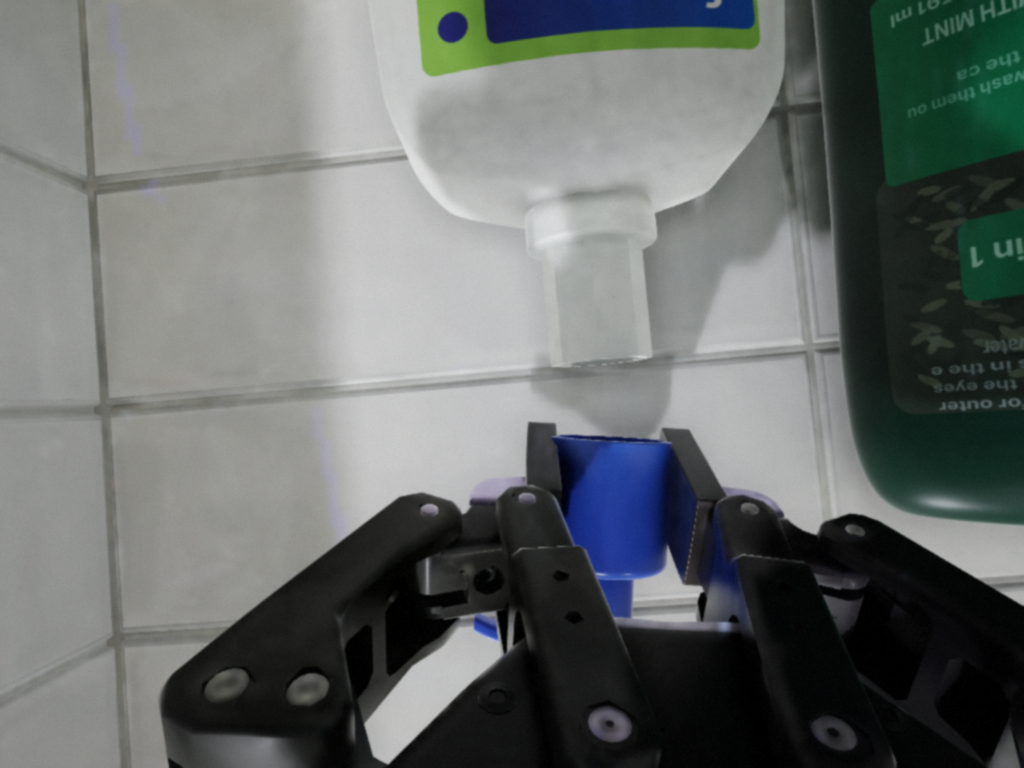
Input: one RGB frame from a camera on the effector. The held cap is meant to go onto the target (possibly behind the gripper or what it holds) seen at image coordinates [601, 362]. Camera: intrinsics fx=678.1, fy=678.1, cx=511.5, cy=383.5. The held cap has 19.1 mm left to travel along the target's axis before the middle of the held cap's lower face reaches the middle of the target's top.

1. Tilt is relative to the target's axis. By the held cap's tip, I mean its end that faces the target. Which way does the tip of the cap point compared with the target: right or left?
Right
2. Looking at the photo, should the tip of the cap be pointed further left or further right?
It should be pointed further left.
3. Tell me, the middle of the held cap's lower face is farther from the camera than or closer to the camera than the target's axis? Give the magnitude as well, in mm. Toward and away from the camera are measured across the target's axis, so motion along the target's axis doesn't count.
Unclear from this view: somewhere between 6.0 mm closer and 11.0 mm farther. A closer look or another angle would help.
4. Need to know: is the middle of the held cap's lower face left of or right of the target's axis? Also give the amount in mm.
Right, 0.5 mm
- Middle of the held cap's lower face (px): (610, 438)
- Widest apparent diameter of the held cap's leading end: 123 px
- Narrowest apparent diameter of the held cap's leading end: 5 px
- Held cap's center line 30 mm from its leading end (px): (605, 561)
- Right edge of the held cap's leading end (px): (673, 441)
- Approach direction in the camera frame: [-0.08, -1.00, 0.04]
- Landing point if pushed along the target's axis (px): (603, 361)
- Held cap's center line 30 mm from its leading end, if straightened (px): (621, 561)
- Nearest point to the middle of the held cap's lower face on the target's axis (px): (608, 438)
